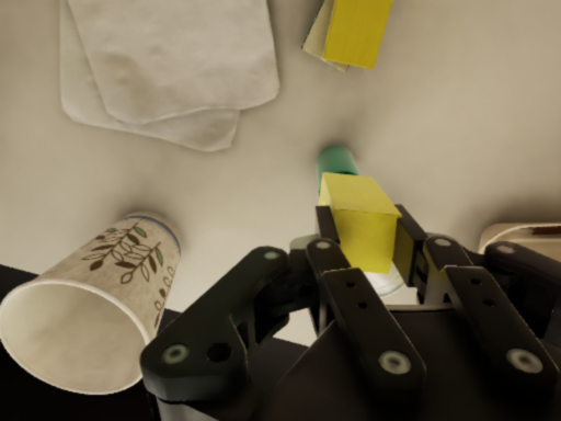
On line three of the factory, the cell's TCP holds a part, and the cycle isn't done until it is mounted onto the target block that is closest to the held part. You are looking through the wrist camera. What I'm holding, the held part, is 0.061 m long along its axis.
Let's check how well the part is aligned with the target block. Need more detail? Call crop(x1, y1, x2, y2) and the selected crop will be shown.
crop(260, 140, 420, 300)
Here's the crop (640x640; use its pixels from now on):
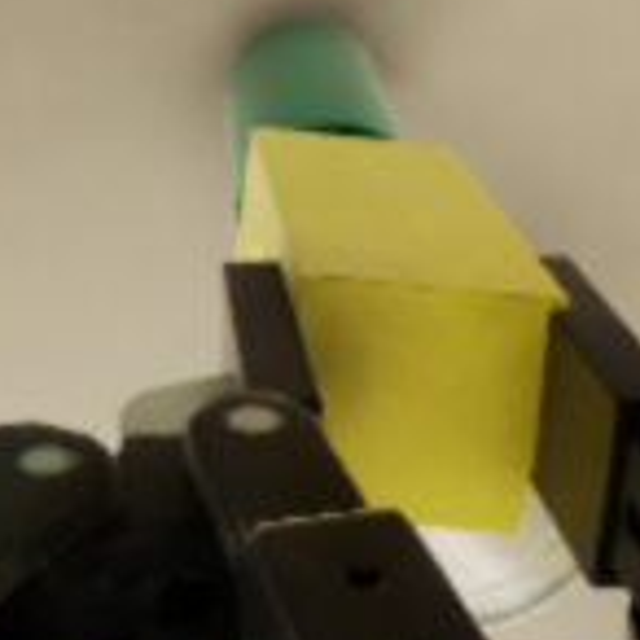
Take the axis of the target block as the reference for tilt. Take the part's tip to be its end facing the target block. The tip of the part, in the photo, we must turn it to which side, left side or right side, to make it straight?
right
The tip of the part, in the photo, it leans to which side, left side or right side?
left
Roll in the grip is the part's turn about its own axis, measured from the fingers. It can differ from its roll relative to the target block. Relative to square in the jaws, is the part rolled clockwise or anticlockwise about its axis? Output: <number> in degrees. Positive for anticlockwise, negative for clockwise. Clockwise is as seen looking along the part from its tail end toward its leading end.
-7
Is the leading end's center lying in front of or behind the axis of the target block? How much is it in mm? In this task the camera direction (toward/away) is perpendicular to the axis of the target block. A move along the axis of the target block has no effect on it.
behind, 1.6 mm
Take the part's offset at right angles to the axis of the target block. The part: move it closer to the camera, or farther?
Closer
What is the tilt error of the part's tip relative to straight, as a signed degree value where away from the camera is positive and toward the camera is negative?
+4°
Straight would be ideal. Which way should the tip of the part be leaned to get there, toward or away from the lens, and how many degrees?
Toward the lens, 4°
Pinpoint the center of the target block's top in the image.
(331, 213)
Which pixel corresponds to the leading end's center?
(335, 229)
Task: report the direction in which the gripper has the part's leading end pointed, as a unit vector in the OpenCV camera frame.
[0.03, -0.36, 0.93]
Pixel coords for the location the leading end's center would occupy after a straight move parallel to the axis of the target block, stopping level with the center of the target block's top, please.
(334, 223)
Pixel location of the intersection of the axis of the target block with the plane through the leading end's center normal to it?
(333, 220)
